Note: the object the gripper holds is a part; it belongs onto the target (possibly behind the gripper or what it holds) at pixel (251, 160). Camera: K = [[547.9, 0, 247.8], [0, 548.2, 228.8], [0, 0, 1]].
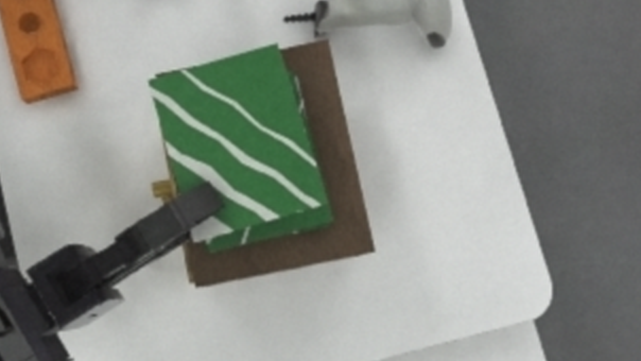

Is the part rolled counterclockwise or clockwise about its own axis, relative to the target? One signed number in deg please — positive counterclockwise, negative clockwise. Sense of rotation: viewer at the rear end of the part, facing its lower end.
2

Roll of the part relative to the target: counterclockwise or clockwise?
counterclockwise

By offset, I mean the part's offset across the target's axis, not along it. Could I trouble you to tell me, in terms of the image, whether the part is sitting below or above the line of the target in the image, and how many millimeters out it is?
Above, 7.5 mm

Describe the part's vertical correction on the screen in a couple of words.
Move it down

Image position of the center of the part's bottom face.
(236, 142)

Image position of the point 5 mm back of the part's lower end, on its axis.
(236, 140)

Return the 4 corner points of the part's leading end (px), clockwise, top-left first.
(148, 82), (277, 46), (327, 203), (194, 242)

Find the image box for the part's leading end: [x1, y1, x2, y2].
[148, 46, 327, 242]

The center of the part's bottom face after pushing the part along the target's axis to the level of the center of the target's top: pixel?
(238, 152)

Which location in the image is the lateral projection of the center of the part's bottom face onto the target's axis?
(251, 150)
